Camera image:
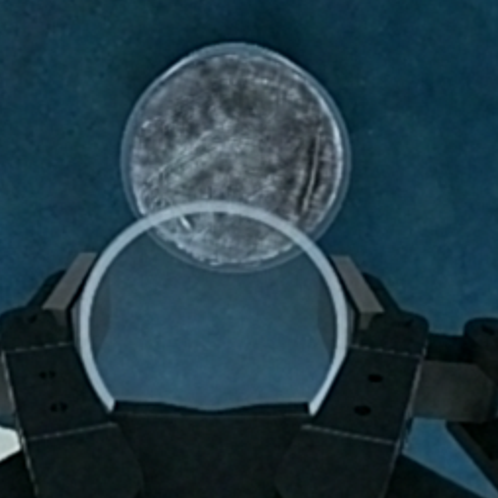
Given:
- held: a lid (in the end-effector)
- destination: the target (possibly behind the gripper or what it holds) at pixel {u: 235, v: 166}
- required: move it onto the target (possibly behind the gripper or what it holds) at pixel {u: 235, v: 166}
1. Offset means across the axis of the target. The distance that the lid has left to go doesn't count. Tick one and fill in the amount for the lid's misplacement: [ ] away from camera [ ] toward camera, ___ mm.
Away from camera, 33 mm

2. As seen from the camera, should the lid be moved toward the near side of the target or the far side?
near

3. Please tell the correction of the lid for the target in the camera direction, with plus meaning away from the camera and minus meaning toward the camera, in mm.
-33 mm

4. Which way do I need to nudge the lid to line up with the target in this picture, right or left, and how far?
Right, 4 mm

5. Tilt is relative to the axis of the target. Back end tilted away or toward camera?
toward
